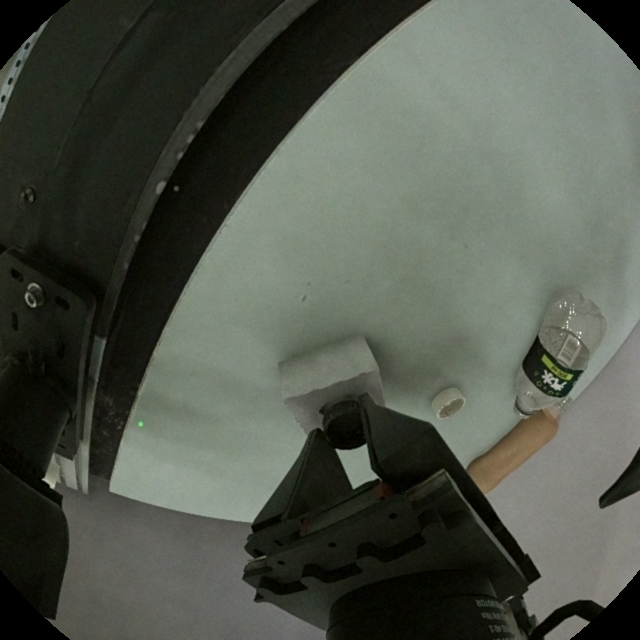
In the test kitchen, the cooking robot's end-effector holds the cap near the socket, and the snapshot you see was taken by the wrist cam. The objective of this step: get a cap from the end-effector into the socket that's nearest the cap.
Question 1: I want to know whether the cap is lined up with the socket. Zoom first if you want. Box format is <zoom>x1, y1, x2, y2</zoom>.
<zoom>280, 350, 390, 460</zoom>
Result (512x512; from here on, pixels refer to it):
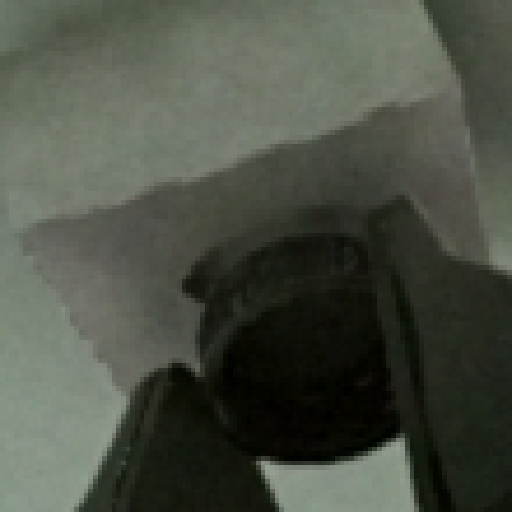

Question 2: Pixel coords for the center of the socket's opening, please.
(298, 284)

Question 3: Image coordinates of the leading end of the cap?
(309, 318)

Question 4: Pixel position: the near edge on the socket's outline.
(276, 215)

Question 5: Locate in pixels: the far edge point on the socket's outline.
(317, 344)

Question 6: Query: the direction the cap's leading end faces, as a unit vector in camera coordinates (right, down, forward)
[-0.09, -0.30, 0.95]

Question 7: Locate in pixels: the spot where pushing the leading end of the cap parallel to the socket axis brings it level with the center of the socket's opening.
(299, 285)

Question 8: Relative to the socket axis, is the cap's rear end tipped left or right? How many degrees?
Left, 1 degree

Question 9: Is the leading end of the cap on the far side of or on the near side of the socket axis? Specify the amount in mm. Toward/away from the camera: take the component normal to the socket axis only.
Far side, 0.2 mm

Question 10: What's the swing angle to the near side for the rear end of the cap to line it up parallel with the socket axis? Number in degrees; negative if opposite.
-19

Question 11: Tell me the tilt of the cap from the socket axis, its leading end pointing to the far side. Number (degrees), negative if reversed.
19
